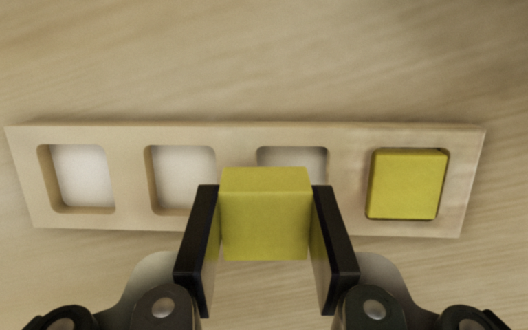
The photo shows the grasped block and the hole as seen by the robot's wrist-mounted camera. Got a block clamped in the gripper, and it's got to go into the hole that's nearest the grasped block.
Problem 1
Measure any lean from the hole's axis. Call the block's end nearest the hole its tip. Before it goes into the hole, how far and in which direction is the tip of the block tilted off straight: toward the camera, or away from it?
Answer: 10° toward the camera
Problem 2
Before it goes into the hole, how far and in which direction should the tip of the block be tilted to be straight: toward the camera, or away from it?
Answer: 10° away from the camera
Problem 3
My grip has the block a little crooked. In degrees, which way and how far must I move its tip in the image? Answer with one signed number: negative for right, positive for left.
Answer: -4°
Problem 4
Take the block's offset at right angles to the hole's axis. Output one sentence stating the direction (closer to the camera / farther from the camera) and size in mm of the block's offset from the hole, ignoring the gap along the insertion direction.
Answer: The block is 2.6 mm closer to the camera.
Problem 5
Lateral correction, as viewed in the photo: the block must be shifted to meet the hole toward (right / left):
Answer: Right
